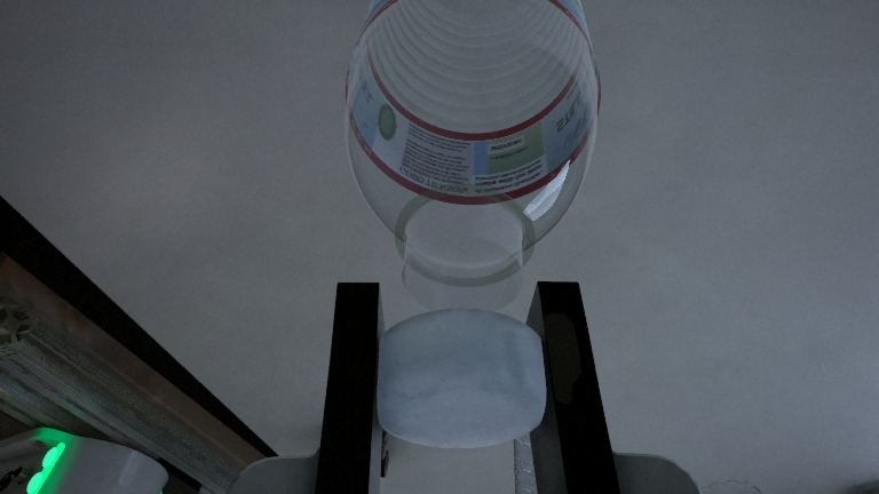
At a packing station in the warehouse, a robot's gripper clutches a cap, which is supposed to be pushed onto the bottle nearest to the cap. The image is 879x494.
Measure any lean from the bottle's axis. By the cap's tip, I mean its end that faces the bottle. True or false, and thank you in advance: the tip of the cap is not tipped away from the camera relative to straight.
True
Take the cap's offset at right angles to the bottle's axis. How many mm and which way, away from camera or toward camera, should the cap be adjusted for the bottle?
2 mm toward the camera.
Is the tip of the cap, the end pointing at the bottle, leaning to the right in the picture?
No
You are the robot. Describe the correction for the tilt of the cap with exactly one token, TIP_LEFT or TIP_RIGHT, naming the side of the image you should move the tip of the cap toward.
TIP_RIGHT
